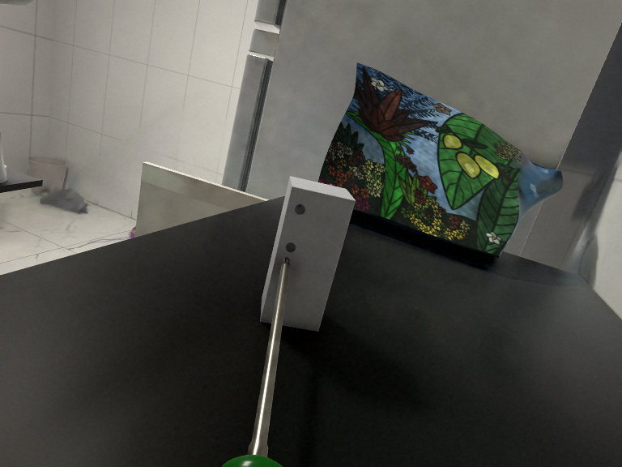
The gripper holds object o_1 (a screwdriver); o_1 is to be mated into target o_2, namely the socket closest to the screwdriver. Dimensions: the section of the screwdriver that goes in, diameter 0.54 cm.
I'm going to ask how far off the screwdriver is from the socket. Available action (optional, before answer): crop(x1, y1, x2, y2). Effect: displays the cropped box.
crop(240, 220, 340, 320)
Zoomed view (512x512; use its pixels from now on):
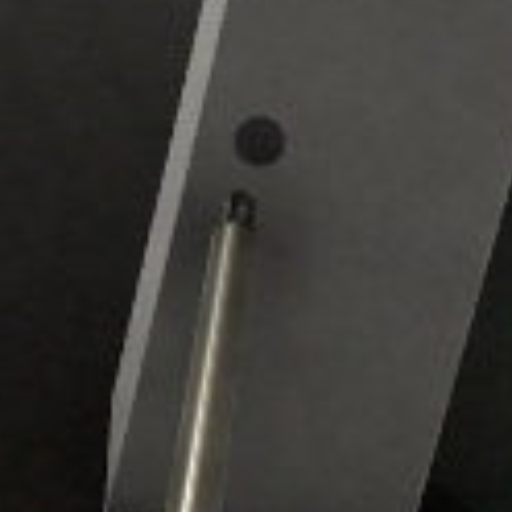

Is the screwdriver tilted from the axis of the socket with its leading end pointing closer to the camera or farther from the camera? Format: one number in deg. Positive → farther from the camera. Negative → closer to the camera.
-6

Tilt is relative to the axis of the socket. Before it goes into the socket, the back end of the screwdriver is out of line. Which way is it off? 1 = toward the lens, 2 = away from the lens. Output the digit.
2

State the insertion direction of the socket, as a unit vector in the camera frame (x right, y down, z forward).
[-0.09, -0.31, 0.95]

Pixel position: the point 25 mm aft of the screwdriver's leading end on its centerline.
(225, 291)

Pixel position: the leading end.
(240, 193)

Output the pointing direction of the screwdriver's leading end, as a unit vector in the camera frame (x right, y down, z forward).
[0.02, -0.41, 0.91]

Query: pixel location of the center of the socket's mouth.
(259, 141)

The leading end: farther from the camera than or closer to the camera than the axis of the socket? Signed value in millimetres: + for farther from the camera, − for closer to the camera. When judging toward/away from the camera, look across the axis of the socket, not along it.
+6.1

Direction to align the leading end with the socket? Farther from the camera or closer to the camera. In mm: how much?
6.1 mm closer

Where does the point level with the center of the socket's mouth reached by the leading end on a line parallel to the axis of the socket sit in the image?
(240, 186)

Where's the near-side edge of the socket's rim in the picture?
(257, 116)

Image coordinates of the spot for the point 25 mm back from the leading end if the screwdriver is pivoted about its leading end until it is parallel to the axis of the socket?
(246, 271)
